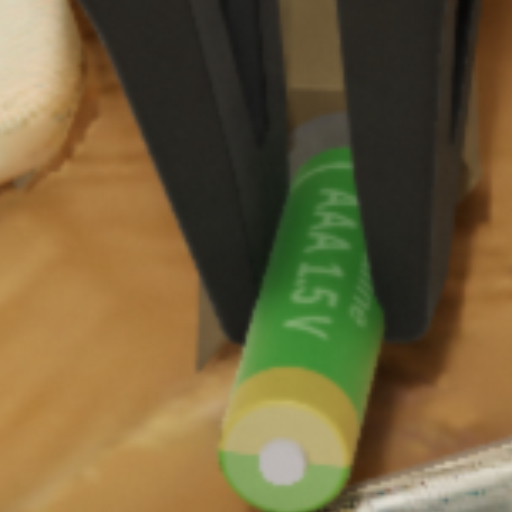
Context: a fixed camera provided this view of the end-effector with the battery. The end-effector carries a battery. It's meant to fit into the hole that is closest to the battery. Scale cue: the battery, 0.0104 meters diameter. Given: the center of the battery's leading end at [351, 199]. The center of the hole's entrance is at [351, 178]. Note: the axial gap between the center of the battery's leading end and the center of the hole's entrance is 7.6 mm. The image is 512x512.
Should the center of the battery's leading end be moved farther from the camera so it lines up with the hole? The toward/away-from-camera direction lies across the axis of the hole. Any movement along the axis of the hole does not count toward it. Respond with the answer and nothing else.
Yes
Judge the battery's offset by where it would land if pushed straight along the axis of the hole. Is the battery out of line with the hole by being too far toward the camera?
Yes
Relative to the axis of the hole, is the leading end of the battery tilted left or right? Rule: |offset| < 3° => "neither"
Right
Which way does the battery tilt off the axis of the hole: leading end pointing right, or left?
Right
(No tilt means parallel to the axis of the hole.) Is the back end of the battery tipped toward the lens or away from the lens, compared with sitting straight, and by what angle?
Toward the lens, 10.0°
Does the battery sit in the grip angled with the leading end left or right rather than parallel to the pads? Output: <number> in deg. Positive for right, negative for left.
-0.2
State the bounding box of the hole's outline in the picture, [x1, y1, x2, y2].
[282, 122, 421, 233]
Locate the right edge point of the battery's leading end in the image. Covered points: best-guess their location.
[413, 202]
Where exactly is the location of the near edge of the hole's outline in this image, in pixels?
[351, 122]
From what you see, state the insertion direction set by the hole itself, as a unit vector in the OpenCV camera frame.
[0.04, -0.57, 0.82]
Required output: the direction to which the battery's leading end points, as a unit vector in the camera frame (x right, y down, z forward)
[0.17, -0.42, 0.89]
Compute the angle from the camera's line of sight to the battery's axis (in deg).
28.2°
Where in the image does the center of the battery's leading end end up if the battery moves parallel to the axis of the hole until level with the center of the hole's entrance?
[350, 144]
